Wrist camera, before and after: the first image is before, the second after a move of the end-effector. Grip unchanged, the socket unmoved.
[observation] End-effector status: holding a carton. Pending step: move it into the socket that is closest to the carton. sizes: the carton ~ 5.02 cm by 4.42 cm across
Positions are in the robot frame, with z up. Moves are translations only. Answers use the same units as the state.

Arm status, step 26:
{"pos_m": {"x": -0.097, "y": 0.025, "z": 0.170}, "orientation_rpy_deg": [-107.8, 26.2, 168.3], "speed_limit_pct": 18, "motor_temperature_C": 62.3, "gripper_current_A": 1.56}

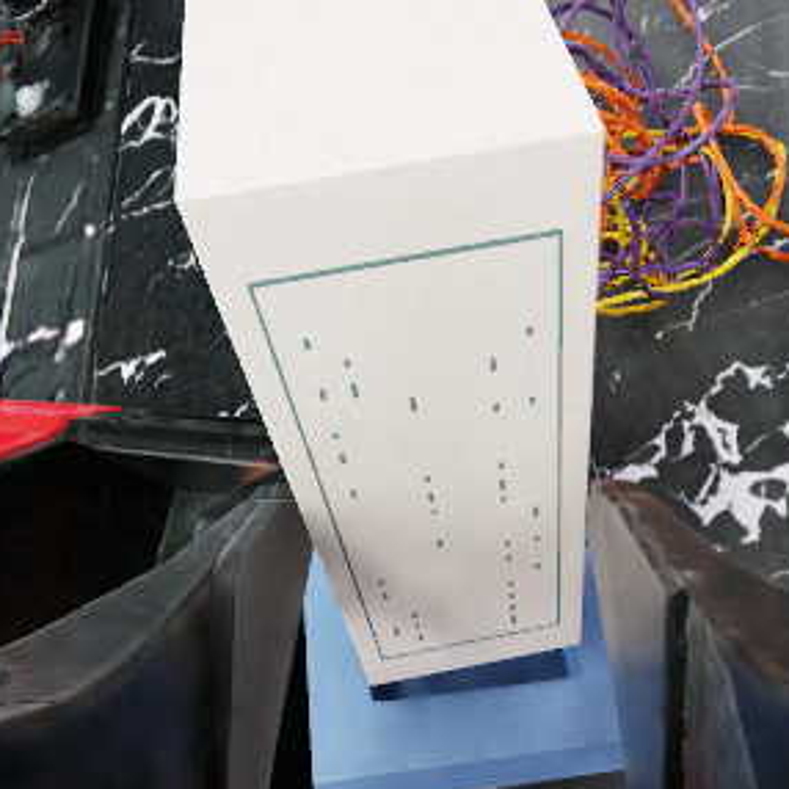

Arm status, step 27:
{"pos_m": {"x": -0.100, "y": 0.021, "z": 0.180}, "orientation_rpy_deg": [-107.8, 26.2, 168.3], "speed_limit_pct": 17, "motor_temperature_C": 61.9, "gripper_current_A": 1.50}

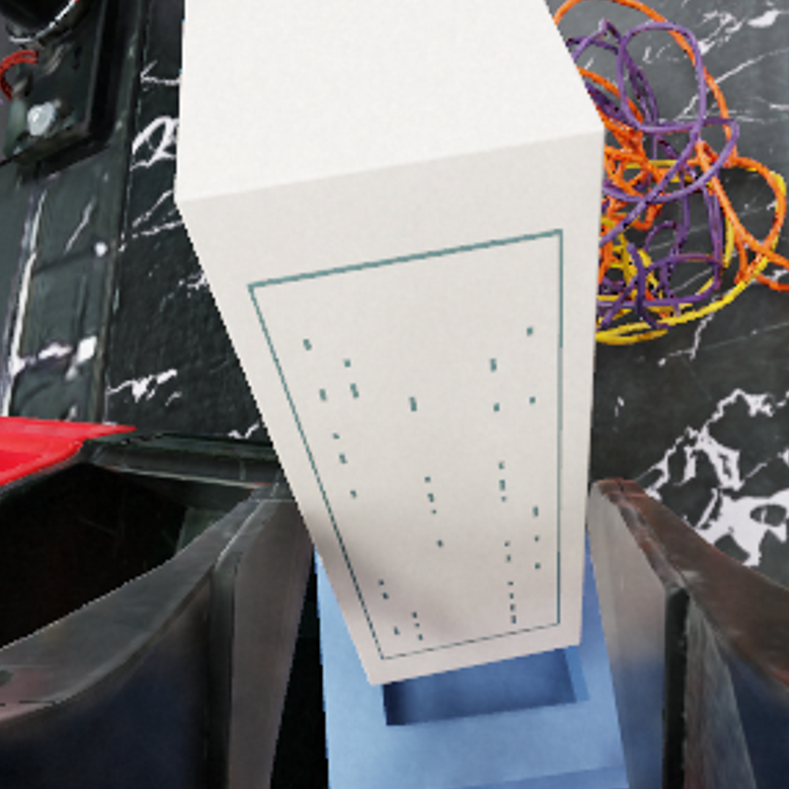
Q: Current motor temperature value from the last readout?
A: 61.9 C
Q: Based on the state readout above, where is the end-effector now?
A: {"x": -0.100, "y": 0.021, "z": 0.180}
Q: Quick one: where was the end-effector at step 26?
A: {"x": -0.097, "y": 0.025, "z": 0.170}
